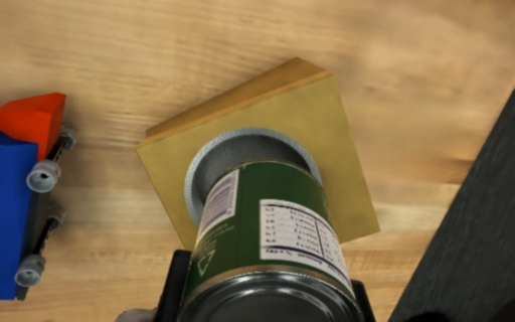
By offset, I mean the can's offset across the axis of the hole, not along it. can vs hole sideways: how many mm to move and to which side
7.1 mm, left
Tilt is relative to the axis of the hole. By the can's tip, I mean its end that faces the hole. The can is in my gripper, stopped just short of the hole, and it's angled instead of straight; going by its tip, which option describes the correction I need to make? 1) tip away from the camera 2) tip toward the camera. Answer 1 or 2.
1
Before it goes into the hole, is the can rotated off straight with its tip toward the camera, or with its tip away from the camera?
It's rotated with its tip toward the camera.
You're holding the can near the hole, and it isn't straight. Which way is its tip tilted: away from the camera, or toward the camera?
toward
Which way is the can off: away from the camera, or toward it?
away
